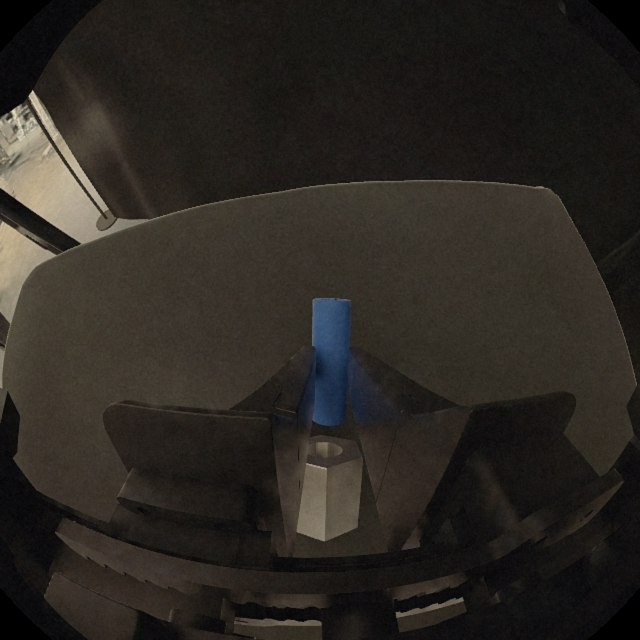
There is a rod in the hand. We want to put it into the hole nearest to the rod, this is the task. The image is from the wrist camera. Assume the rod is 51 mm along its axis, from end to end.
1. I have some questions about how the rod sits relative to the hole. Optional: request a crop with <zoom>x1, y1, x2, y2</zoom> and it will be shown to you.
<zoom>180, 250, 420, 490</zoom>
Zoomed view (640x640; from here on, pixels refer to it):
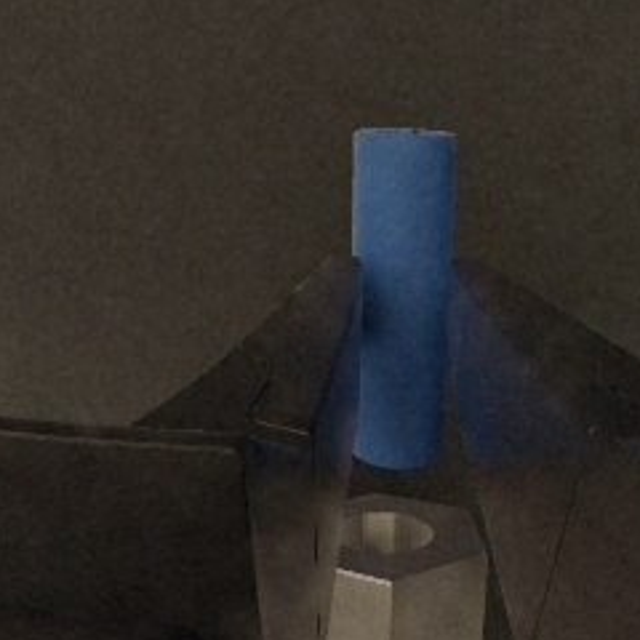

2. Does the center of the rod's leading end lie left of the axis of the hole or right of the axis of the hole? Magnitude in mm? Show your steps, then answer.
Leading end at (397, 452), hole at (383, 531)
Gap along the axis ≈ 14.8 mm
Pushed straight in, it lands at (395, 536)
Its miss has a component of 11.7 px right
Scale that way ≈ 6.1 px/mm
Offset = 11.7 / 6.1 = 1.9 mm
Final answer: 1.9 mm right

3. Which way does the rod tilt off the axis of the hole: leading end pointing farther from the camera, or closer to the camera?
Farther

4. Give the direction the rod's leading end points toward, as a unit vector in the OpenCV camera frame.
[-0.02, 0.99, 0.15]

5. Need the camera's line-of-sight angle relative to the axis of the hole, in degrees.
65
